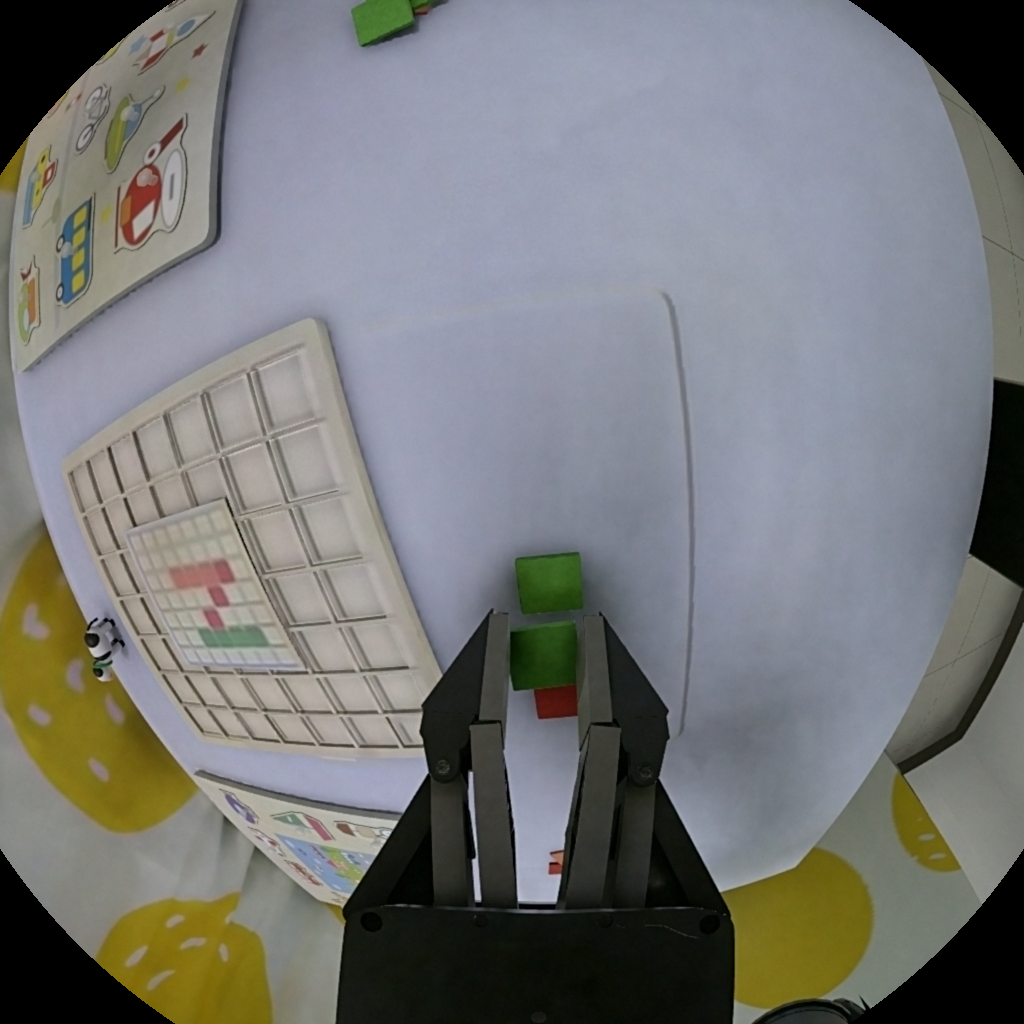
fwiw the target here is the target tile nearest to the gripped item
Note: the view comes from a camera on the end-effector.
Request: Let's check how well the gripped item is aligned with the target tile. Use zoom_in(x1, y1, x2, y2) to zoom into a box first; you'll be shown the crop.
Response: zoom_in(420, 560, 640, 780)
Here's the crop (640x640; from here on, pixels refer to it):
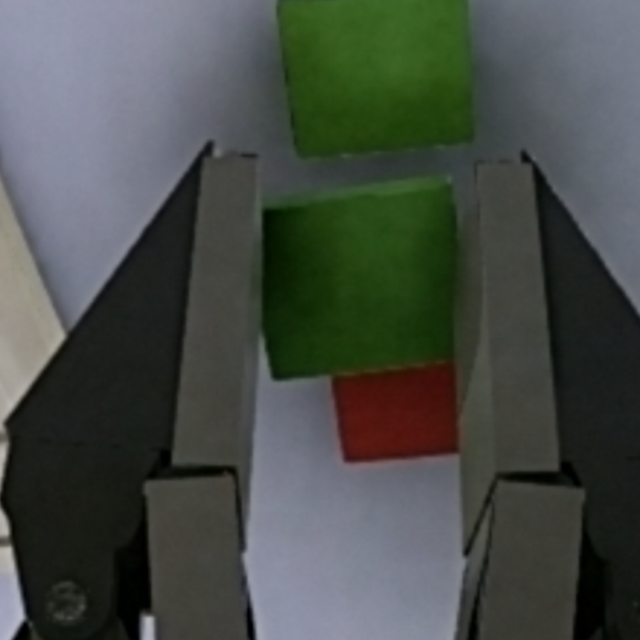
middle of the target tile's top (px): (379, 76)
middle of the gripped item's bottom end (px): (358, 276)
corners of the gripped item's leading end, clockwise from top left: (238, 199), (450, 172), (470, 346), (272, 370)
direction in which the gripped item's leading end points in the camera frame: [0.05, -0.20, 0.98]
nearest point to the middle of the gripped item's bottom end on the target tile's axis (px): (387, 189)
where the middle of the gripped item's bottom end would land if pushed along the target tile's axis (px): (354, 158)

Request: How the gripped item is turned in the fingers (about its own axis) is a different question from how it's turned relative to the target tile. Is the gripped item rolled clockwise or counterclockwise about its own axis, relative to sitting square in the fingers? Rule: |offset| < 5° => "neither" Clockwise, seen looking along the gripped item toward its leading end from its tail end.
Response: counterclockwise

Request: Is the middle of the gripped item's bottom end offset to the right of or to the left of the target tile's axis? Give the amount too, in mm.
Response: left, 4.1 mm

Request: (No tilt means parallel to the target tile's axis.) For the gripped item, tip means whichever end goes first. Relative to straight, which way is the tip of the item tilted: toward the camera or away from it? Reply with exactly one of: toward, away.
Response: away

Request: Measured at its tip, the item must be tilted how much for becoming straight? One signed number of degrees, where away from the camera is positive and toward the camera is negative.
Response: -9°

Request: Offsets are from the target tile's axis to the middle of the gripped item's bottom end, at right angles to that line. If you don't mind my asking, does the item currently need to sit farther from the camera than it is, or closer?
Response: closer

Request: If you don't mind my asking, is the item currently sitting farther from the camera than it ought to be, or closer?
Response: farther

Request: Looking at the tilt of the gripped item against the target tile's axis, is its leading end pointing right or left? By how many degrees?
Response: 0°

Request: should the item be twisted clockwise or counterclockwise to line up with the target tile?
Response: clockwise

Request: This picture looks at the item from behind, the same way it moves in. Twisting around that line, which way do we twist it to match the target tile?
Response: Clockwise.
